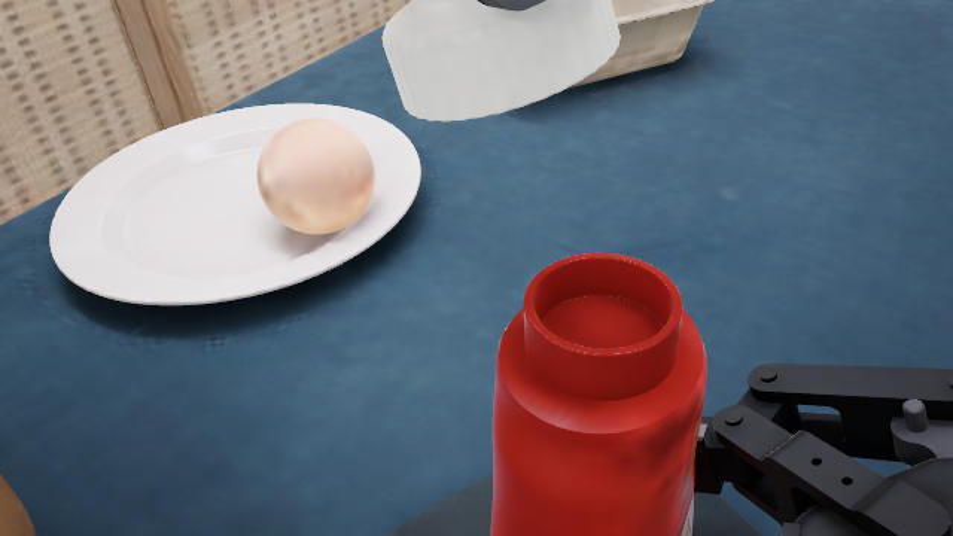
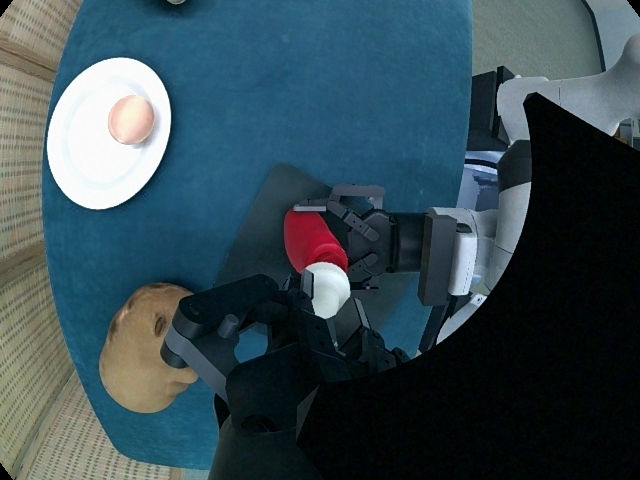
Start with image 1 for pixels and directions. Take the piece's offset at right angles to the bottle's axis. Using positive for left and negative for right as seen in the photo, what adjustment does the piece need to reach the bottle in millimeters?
-16.5 mm

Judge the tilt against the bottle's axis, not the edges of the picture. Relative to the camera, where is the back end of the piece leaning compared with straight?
Away from the camera

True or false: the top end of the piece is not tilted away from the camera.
False

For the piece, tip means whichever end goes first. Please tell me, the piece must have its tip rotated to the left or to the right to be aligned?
To the left.

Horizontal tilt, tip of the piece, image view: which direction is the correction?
Left

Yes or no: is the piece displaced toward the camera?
No

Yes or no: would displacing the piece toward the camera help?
Yes
